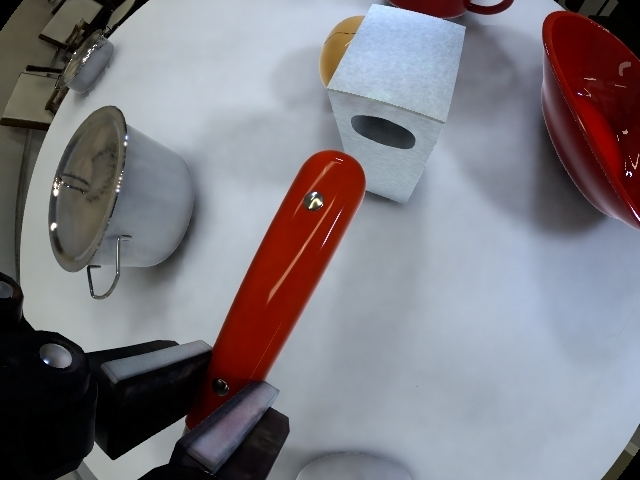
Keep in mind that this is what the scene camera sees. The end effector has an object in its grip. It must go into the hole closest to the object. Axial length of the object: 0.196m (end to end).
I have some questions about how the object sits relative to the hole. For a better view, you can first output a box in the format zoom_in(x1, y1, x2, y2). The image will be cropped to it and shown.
zoom_in(130, 70, 490, 430)
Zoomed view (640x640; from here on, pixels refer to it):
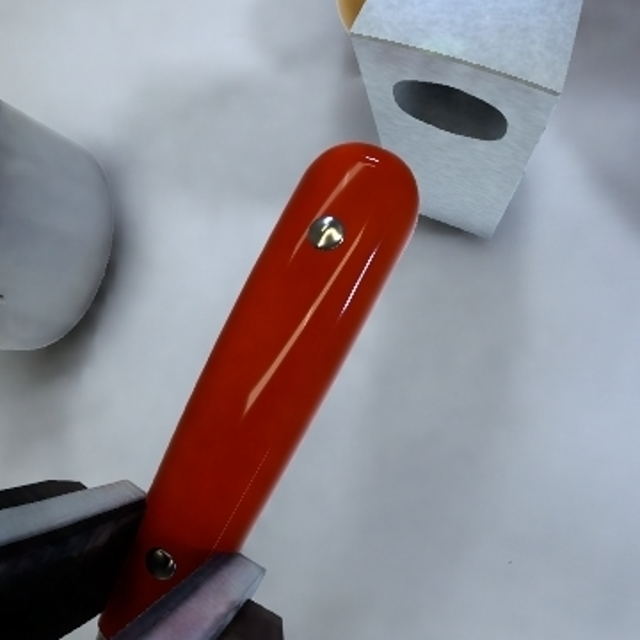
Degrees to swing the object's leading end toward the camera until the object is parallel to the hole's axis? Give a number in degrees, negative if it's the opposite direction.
+6
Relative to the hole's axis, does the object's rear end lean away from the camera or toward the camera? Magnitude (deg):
toward, 6°
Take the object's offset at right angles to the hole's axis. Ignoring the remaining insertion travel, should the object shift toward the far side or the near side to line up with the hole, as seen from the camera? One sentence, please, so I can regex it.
It should shift toward the far side.
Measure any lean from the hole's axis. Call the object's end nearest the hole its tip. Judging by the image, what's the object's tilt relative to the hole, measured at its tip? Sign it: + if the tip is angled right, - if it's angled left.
5°
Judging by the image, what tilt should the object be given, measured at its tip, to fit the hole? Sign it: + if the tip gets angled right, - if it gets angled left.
-5°
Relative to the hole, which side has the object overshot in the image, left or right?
Left
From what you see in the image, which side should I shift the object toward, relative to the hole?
The right
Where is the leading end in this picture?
(384, 154)
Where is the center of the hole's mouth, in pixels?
(449, 111)
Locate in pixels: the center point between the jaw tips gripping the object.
(173, 572)
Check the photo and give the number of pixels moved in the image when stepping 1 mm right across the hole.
6.1
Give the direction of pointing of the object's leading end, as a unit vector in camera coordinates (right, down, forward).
[0.45, -0.88, 0.12]
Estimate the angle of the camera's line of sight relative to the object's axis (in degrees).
64°
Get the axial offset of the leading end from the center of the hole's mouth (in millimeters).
12.8 mm
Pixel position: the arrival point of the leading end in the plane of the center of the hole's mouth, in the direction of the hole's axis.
(412, 87)
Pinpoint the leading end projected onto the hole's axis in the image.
(424, 177)
